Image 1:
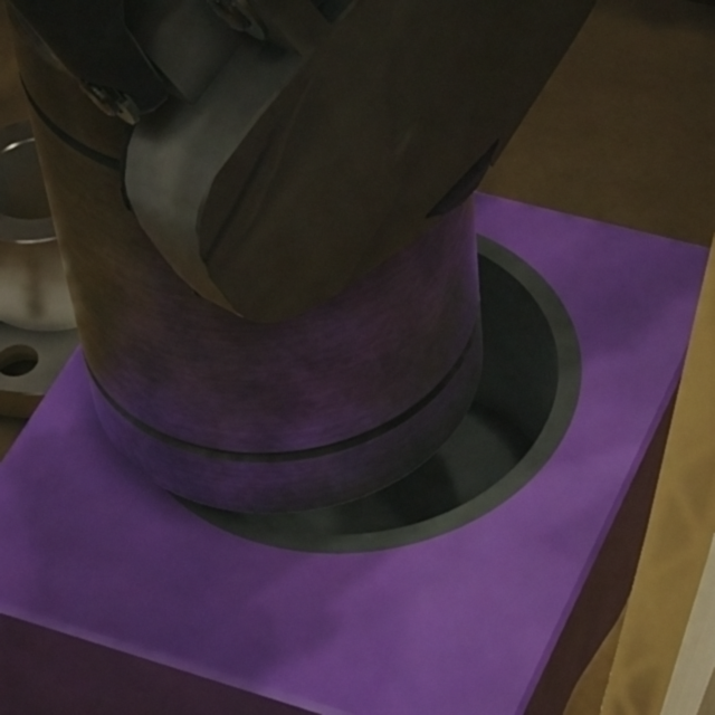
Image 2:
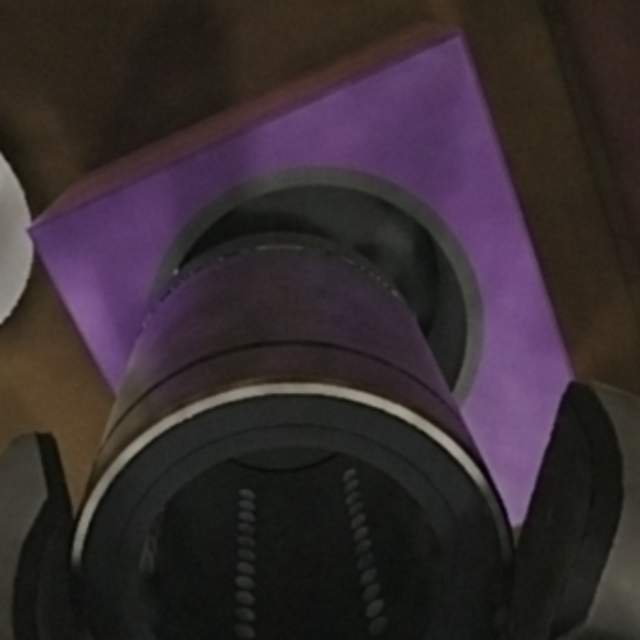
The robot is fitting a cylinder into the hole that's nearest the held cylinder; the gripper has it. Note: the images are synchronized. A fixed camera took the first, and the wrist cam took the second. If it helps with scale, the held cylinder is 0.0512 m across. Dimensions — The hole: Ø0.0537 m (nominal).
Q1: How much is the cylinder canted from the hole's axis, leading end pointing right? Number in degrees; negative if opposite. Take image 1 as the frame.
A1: 0
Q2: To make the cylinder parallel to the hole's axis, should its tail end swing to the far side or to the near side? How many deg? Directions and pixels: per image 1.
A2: 1 deg to the far side
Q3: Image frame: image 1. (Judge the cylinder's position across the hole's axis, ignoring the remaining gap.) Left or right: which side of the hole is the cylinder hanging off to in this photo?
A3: left
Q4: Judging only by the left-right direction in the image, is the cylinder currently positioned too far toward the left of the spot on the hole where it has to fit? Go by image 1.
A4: Yes
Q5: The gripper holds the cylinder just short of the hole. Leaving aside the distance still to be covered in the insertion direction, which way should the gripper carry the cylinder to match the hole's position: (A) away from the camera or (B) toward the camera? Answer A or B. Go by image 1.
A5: B
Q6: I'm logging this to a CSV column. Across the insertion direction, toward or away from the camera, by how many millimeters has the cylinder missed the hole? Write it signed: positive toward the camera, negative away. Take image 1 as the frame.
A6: -1.5
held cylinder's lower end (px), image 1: [287, 362]
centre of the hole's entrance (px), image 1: [352, 373]
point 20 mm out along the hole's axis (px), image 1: [339, 267]
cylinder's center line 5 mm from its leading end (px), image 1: [283, 337]
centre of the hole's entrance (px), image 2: [314, 341]
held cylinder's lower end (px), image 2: [279, 376]
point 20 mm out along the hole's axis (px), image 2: [318, 380]
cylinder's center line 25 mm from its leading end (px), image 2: [282, 432]
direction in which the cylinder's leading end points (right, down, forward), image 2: [-0.01, -0.44, 0.90]
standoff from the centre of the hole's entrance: 2.2 mm
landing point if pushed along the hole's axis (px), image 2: [279, 372]
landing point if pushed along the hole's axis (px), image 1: [288, 374]
